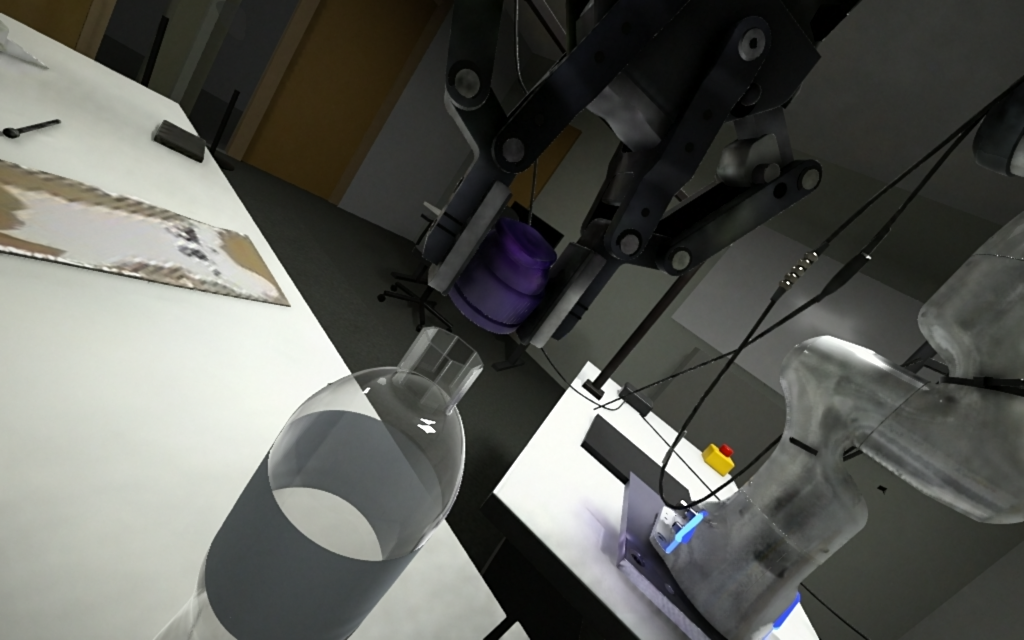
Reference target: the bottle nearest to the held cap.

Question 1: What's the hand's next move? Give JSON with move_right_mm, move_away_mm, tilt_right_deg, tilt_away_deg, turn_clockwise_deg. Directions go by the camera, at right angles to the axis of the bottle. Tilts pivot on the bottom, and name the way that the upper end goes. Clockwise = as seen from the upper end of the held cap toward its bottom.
{"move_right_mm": 1.5, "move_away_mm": 1.3, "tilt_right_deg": -4, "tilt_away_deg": 18, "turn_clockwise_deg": 0}
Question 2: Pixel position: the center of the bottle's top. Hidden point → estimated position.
(454, 347)
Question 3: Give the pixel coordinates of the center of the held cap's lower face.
(483, 299)
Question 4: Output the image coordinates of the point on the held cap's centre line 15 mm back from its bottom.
(507, 269)
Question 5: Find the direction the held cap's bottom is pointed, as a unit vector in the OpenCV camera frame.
[-0.60, 0.64, 0.49]
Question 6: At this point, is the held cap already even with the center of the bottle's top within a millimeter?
no
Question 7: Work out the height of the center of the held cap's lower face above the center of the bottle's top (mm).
21.5 mm
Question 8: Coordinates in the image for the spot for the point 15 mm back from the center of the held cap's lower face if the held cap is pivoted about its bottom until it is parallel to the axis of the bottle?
(507, 264)
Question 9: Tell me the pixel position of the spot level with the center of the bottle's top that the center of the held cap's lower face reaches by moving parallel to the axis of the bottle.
(450, 345)
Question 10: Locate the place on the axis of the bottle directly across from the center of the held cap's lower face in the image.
(486, 301)
